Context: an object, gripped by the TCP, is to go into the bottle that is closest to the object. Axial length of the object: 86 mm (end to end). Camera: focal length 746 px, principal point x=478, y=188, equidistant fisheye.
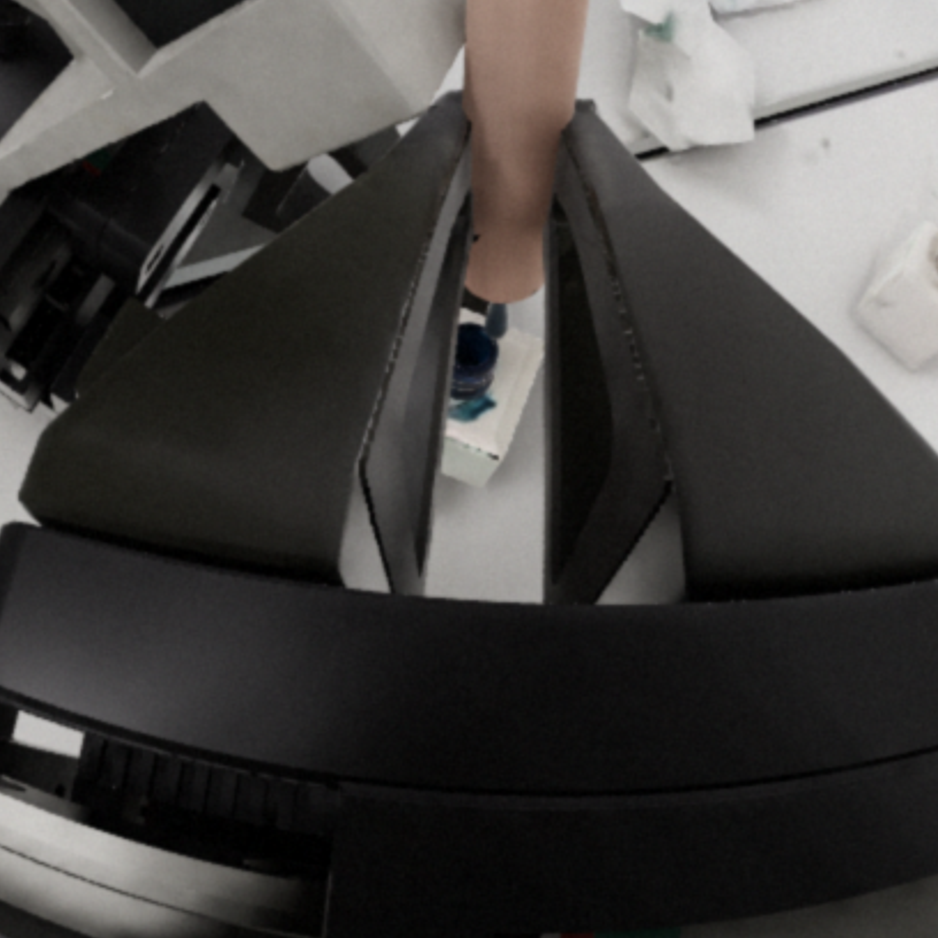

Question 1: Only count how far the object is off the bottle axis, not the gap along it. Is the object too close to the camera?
No.
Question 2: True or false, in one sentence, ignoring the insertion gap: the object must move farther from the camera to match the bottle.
False, it must not move farther from the camera.
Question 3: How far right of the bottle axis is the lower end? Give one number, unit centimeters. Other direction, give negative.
0.35
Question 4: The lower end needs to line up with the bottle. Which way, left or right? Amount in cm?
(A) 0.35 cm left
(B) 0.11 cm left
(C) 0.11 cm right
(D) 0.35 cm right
A
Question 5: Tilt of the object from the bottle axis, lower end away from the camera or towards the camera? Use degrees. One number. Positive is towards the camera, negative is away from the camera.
0
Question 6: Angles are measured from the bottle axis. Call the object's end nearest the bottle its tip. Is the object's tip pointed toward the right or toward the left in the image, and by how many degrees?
Toward the right, 8°
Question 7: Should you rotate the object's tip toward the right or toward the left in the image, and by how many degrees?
Toward the left, 8°
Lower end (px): x=495, y=332
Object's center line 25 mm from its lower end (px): x=502, y=263
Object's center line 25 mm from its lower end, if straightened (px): x=521, y=270
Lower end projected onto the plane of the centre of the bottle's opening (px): x=494, y=335
